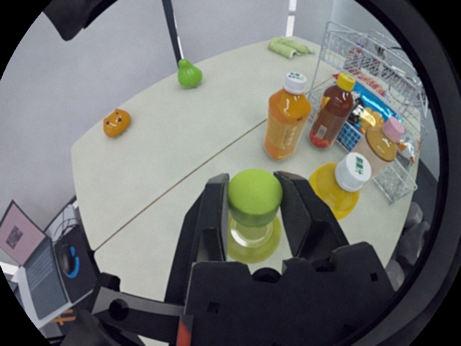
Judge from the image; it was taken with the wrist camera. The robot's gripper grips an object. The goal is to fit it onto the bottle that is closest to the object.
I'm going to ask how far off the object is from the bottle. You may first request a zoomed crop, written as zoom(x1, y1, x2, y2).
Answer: zoom(200, 160, 300, 260)
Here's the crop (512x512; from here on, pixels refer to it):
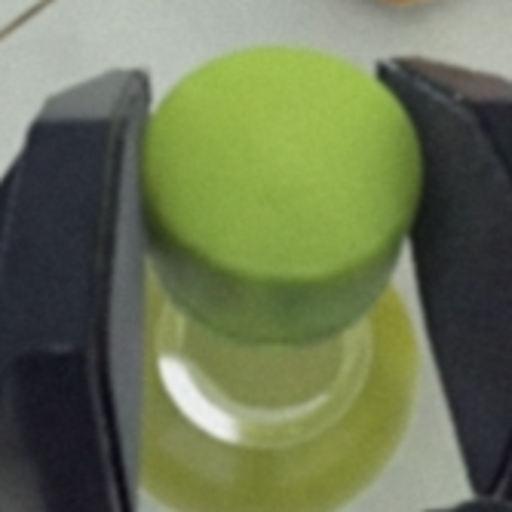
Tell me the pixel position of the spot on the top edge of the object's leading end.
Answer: [265, 133]
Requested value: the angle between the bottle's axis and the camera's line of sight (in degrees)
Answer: 13
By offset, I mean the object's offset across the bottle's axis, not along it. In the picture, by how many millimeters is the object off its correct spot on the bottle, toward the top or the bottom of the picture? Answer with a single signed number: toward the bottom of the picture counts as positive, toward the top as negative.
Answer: -6.9 mm
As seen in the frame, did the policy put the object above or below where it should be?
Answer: Above
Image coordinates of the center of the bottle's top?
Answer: [272, 317]
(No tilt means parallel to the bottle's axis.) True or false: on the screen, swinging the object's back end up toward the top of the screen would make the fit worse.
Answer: True
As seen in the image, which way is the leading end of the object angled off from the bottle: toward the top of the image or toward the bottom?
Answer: bottom
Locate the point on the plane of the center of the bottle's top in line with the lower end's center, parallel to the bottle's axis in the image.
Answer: [267, 265]
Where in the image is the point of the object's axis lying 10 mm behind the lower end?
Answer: [277, 191]
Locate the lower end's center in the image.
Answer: [273, 236]
